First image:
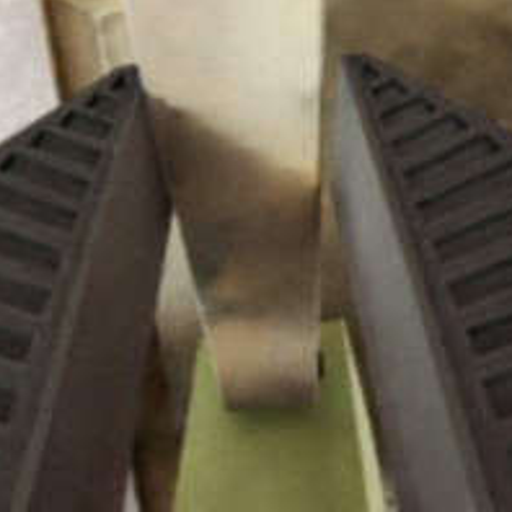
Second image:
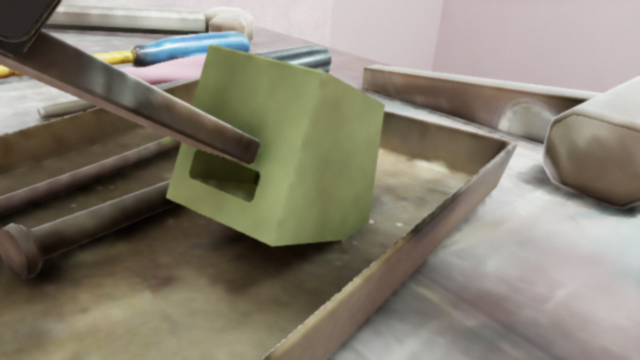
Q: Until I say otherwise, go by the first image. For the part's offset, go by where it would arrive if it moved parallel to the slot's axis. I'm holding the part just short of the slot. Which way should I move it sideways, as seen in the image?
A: Right.

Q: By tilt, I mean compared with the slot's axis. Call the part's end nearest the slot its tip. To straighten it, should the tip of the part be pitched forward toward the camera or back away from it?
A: The tip should be pitched forward toward the camera.

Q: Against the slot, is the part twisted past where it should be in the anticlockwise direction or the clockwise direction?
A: anticlockwise

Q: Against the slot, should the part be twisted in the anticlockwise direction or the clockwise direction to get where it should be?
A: clockwise

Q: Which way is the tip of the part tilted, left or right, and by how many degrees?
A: Left, 7 degrees

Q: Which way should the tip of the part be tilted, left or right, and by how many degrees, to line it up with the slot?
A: Right, 7 degrees

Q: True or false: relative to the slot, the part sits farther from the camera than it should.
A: False

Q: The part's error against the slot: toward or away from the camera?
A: Toward
